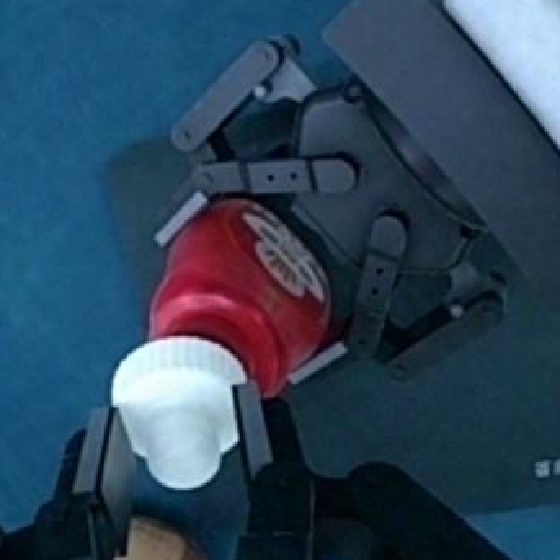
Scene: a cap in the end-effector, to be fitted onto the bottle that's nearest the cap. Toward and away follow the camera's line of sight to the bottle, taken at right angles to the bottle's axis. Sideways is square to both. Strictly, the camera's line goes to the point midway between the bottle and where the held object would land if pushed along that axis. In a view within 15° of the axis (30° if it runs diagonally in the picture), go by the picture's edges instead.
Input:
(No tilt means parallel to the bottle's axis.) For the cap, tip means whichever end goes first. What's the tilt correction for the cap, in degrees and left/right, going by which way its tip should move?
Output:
23° right

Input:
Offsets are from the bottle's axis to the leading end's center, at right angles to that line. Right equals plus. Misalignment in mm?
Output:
-2.8 mm

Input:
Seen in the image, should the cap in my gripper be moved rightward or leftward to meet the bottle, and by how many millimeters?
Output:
Rightward, 2.8 mm

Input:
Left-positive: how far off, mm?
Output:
2.8 mm

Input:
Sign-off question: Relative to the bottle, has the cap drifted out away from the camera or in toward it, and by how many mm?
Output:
Out away from the camera, 1.9 mm

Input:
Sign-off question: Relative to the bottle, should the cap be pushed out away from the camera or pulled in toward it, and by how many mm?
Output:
In toward the camera, 1.9 mm

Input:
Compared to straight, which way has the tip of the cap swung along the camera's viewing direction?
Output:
Toward the camera

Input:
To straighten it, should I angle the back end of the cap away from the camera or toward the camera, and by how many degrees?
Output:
Toward the camera, 9 degrees
